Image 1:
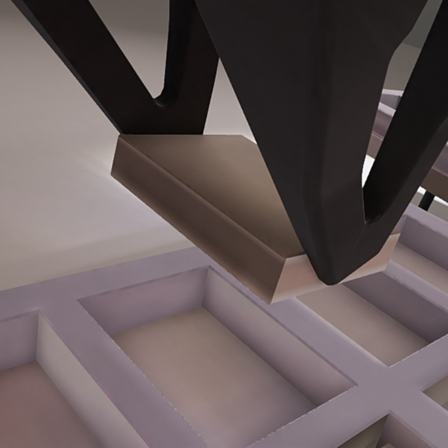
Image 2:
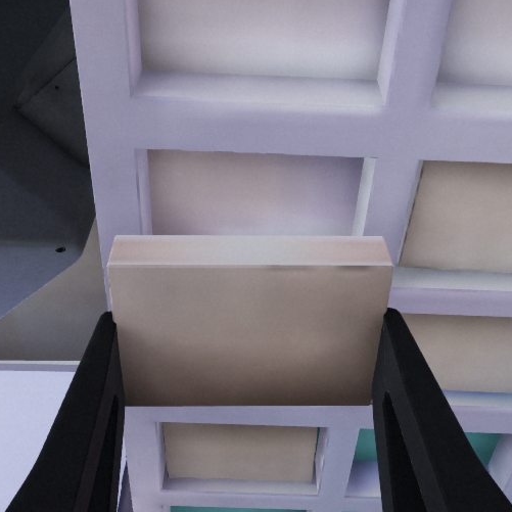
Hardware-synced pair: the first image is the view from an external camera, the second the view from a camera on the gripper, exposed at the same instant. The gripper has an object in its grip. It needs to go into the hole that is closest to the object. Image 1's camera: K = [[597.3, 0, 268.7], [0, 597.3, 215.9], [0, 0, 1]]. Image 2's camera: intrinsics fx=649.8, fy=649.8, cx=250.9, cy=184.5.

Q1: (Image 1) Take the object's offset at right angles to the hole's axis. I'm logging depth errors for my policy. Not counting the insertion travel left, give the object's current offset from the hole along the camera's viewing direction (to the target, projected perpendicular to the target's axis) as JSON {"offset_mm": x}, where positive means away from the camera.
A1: {"offset_mm": 2.1}
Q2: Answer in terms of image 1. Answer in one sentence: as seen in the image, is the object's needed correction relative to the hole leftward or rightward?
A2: Its needed correction is leftward.
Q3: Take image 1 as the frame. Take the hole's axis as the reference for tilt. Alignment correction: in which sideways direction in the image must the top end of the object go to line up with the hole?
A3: Left
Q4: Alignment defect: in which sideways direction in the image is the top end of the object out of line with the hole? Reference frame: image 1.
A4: Right
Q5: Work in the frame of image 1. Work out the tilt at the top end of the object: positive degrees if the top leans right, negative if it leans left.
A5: +4°
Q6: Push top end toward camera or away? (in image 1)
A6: toward
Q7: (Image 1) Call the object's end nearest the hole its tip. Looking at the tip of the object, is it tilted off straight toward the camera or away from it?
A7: Toward
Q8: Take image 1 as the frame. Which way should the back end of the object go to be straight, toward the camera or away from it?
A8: Toward the camera, by 2°.
